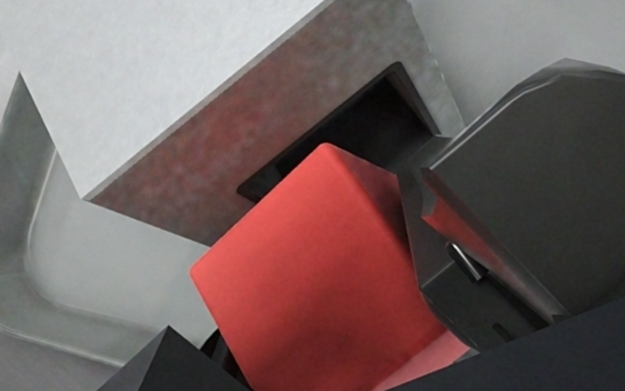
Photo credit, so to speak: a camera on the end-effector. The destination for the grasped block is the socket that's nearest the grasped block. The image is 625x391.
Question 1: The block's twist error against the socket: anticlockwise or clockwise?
The twist error is anticlockwise.
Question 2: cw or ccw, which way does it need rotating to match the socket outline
cw
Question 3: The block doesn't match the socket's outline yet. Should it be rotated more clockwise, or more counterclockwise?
It should be rotated more clockwise.
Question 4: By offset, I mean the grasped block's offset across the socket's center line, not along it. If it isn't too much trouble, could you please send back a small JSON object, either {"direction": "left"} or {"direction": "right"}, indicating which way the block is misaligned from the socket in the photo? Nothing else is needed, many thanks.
{"direction": "left"}
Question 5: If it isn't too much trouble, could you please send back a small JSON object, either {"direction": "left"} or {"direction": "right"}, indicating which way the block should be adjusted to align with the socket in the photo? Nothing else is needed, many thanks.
{"direction": "right"}
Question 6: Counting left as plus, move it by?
-14.8 mm
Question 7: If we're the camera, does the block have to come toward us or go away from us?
away from us
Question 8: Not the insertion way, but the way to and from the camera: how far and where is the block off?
7.7 mm too close to the camera
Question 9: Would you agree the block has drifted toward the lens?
Yes
